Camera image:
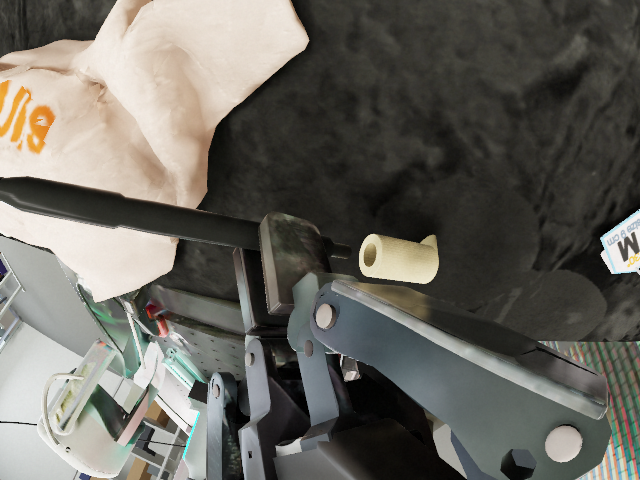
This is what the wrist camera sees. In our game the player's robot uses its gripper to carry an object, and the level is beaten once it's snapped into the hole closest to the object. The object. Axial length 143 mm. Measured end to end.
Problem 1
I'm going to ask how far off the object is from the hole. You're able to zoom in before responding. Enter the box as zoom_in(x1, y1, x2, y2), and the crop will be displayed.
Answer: zoom_in(300, 220, 400, 320)
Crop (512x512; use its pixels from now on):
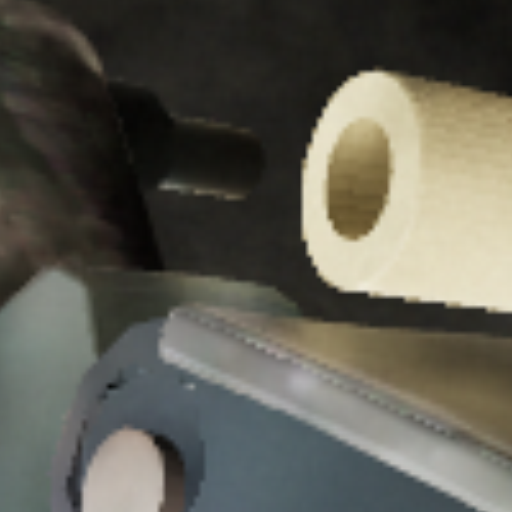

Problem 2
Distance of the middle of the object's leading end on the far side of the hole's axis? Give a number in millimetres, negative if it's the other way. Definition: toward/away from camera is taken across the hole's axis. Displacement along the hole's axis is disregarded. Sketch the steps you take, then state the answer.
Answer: Leading end at (239, 163), hole at (357, 178)
Gap along the axis ≈ 12.3 mm
Pushed straight in, it lands at (359, 183)
Its miss has a component of 2.4 px closer to the camera
Scale that way ≈ 5.79 px/mm
Offset = 2.4 / 5.79 = 0.4 mm
Answer: -0.4

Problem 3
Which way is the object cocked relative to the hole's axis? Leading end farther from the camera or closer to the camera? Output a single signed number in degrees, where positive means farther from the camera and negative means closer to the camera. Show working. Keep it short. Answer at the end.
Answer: If it were straight, the object would be seen about 63° from end-on
It's seen about 46° from end-on
Its tail end leans 63 - 46 = 17° closer to the camera, so its leading end points farther from the camera
Answer: +17
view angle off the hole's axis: 59°
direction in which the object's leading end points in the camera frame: [0.76, 0.15, 0.63]
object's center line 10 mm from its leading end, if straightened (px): (134, 145)
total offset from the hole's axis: 0.6 mm
